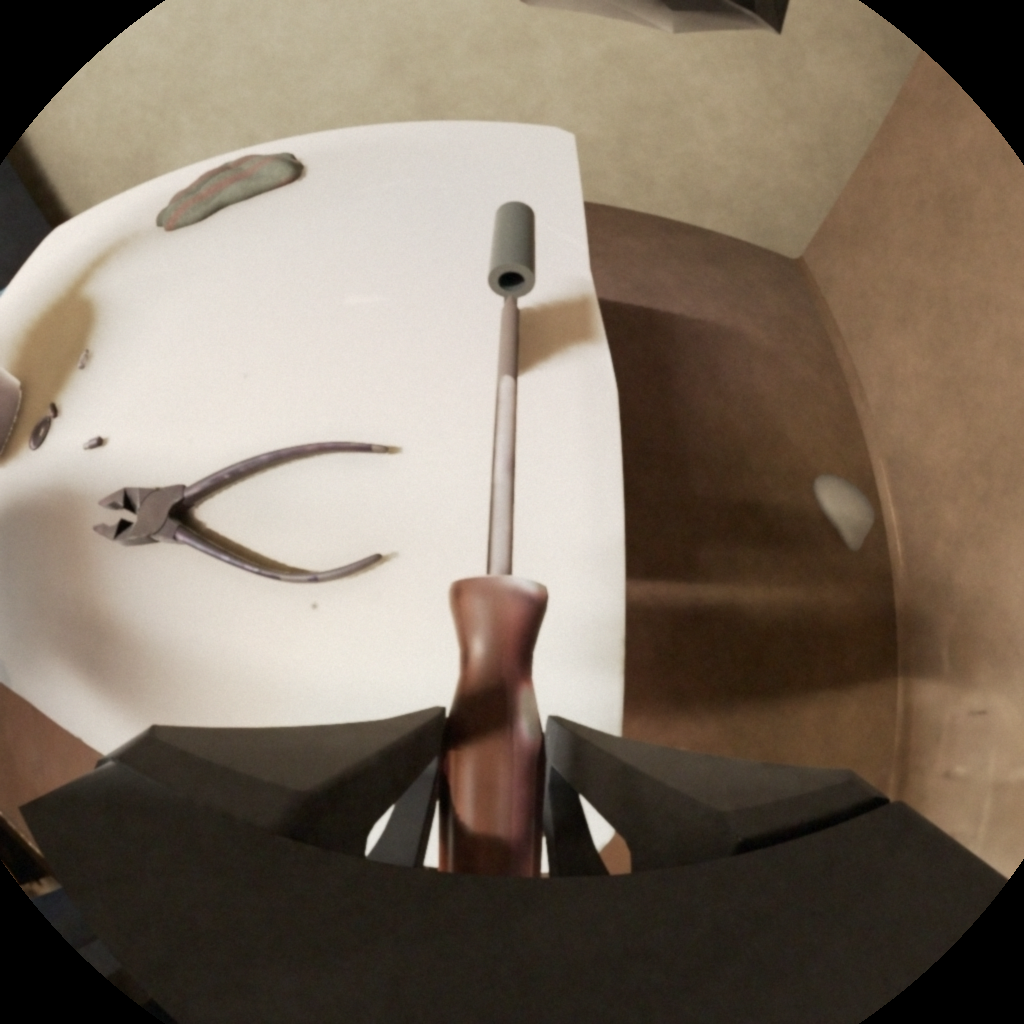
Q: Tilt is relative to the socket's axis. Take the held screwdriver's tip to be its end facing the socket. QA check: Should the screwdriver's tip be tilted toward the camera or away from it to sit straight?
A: The tip should be tilted 2° toward the camera.
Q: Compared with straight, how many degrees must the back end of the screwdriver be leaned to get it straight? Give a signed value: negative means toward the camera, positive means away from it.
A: +2°
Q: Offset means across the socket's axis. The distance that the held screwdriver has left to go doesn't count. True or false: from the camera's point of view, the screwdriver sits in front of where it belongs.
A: True
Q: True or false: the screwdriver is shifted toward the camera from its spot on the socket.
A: True
